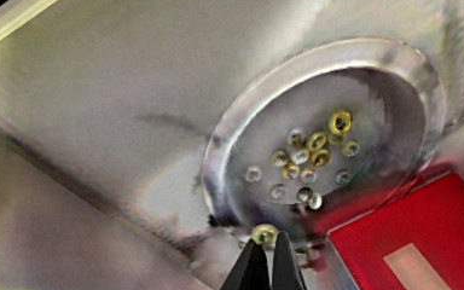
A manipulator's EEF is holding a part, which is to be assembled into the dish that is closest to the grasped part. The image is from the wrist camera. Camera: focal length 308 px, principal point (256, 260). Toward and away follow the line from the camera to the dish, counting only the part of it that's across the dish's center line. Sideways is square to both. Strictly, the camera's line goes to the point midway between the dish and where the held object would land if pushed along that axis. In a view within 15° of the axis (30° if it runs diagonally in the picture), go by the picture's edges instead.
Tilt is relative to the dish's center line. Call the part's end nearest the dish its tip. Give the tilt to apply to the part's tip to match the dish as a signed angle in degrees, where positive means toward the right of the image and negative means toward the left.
-12°

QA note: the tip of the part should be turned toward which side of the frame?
Left

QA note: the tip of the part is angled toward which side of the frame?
Right

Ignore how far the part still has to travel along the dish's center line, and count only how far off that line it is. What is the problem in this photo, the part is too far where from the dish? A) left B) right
A

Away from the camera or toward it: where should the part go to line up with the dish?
Away from it

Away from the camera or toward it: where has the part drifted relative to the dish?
Toward it
